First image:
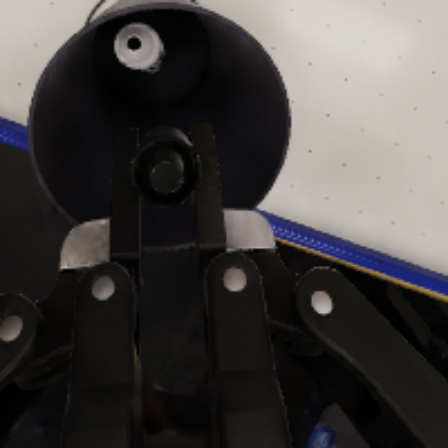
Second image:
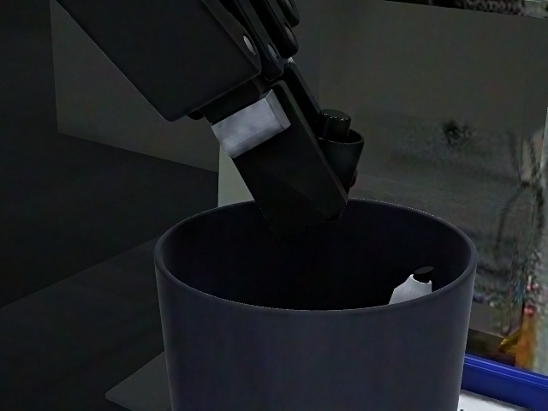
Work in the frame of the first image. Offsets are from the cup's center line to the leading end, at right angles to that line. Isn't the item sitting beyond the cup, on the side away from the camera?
Yes

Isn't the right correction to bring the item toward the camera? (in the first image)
Yes

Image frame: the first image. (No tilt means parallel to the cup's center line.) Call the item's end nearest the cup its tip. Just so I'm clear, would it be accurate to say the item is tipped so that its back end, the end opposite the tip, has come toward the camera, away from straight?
Yes

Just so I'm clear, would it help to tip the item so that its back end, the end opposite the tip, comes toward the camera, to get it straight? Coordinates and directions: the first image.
No
